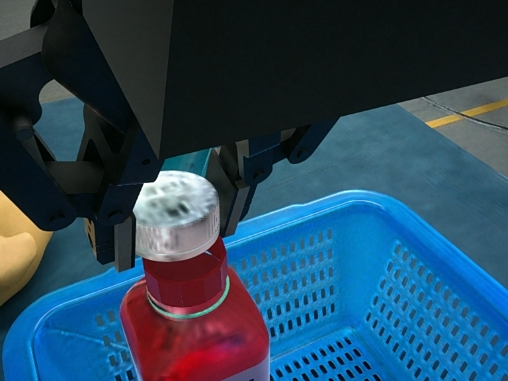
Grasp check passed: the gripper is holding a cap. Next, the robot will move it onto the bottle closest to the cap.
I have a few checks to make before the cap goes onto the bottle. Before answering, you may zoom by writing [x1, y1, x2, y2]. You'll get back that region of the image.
[60, 100, 270, 310]
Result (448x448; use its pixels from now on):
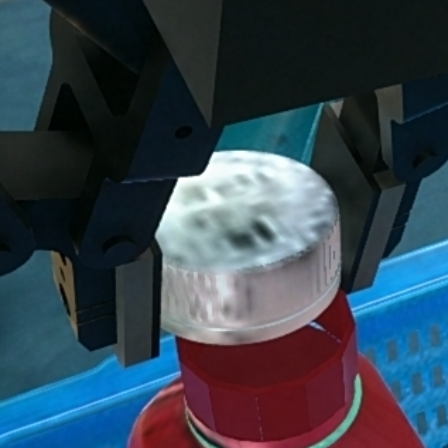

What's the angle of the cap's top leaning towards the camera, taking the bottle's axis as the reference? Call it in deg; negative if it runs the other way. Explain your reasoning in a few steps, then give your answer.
If it were straight, the cap would be seen about 49° from end-on
It's seen about 51° from end-on
Its top leans 51 - 49 = 2° away from the camera, so its lower end points towards the camera
Answer: -2

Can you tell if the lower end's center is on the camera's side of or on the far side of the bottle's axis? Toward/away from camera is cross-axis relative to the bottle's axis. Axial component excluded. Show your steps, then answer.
Lower end at (237, 273), bottle at (264, 325)
Gap along the axis ≈ 3.2 mm
Pushed straight on, it lands at (239, 286)
Its miss has a component of 42.5 px away from the camera
Scale that way ≈ 3.54 px/mm
Offset = 42.5 / 3.54 = 12.0 mm
Answer: far side

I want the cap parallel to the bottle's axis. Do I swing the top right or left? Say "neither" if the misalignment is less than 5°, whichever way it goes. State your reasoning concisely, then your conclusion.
Lower end at (237, 273)
10 mm back along its center line: (235, 233)
If it were straight, that would be at (232, 234)
The difference has a component of 3.2 px right
At about 5.35 px/mm, that's 3.2 / 5.35 = 0.6 mm
Its top leans asin(0.6 / 10) = 3° that way, so its lower end points left
Answer: neither
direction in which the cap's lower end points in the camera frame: [-0.04, 0.82, 0.58]
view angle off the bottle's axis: 46°
